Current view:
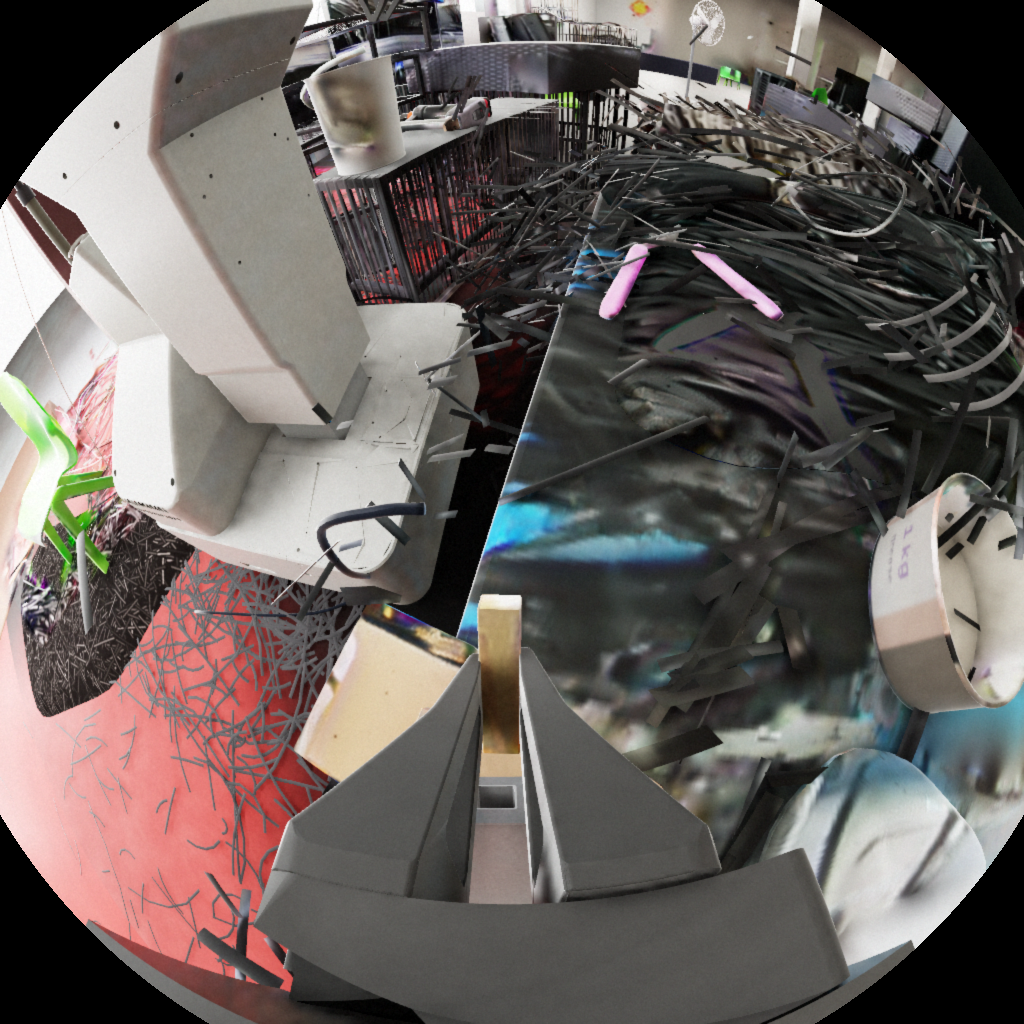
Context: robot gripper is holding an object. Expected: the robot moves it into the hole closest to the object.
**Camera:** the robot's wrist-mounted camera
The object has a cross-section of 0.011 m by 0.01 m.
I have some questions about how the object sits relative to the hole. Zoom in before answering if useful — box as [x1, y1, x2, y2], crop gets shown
[360, 610, 600, 850]
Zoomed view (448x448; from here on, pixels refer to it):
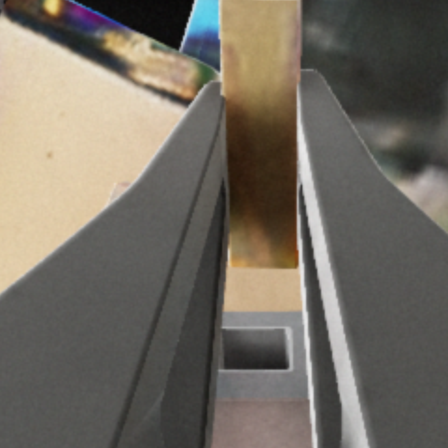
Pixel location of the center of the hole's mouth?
(252, 348)
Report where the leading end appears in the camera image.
(265, 250)
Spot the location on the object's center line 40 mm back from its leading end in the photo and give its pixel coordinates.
(262, 36)
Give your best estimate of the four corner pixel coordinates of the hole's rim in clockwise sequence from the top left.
(218, 328), (288, 328), (289, 369), (214, 369)
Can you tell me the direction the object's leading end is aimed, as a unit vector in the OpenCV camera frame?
[0.00, 0.99, 0.14]
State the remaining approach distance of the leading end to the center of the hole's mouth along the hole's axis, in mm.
16.6 mm
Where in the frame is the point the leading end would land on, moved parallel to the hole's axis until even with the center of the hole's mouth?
(267, 323)
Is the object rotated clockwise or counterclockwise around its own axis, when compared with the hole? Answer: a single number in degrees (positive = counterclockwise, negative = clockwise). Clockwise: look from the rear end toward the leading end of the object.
-2
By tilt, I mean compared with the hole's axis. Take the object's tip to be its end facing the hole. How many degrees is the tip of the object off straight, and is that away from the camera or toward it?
6°, away from the camera
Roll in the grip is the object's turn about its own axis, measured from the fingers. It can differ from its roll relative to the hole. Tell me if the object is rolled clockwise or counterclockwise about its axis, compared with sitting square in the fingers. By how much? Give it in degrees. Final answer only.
clockwise, 2°
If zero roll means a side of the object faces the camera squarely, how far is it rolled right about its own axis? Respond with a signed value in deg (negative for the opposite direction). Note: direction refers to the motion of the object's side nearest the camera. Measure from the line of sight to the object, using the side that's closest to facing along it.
-3
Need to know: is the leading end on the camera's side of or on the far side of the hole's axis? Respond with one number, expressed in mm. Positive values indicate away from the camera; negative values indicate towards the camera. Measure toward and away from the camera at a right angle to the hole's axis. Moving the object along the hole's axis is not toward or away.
+6.8
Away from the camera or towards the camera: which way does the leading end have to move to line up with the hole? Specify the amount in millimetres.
towards, 6.8 mm
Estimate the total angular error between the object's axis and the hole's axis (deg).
6°
